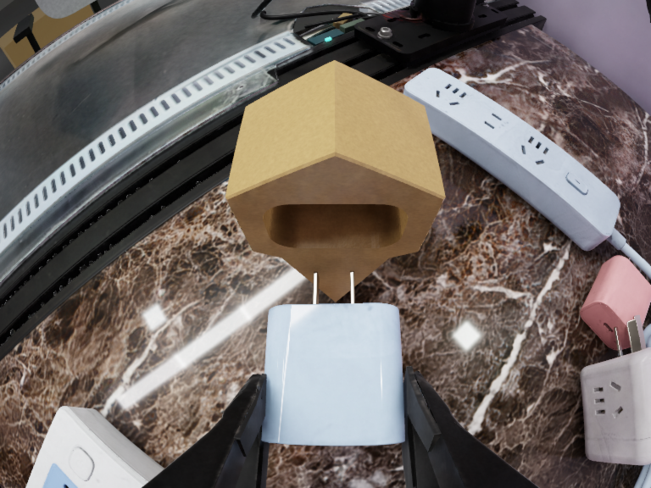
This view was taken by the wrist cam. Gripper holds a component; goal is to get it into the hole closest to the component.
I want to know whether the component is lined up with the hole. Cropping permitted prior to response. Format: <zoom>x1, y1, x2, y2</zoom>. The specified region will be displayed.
<zoom>110, 80, 500, 470</zoom>
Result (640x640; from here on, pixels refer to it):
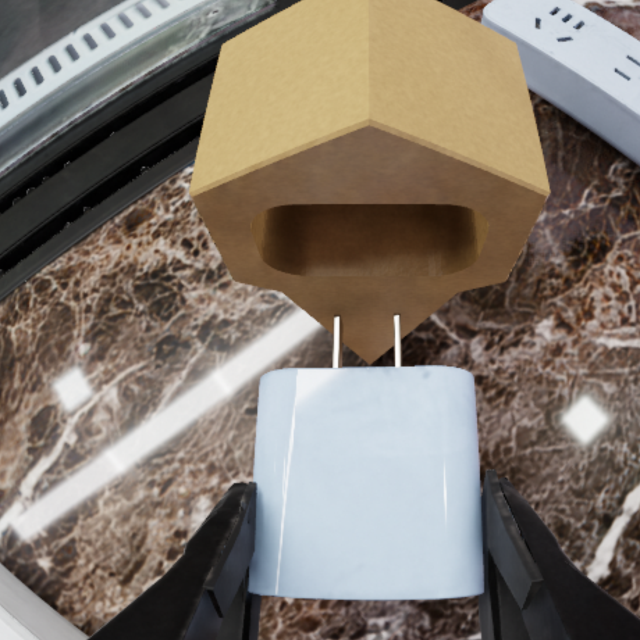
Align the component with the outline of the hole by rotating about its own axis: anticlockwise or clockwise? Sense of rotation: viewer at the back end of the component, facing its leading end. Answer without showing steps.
Clockwise
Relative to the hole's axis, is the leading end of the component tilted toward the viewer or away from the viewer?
Away
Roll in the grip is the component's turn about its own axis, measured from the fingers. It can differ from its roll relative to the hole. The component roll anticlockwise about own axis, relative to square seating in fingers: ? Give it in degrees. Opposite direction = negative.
4
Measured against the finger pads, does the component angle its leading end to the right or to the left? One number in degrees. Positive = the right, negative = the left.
1
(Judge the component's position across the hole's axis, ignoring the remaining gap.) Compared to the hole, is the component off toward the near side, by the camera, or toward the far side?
Toward the far side, 20.6 mm.
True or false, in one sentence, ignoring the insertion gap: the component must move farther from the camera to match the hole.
False, it must not move farther from the camera.
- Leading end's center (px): (367, 318)
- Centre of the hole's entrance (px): (369, 244)
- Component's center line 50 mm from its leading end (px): (366, 555)
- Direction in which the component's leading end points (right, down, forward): [0.01, -0.87, 0.49]
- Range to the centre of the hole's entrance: 10.5 cm
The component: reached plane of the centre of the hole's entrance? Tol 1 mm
No
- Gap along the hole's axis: 7.0 mm
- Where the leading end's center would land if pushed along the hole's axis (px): (367, 288)
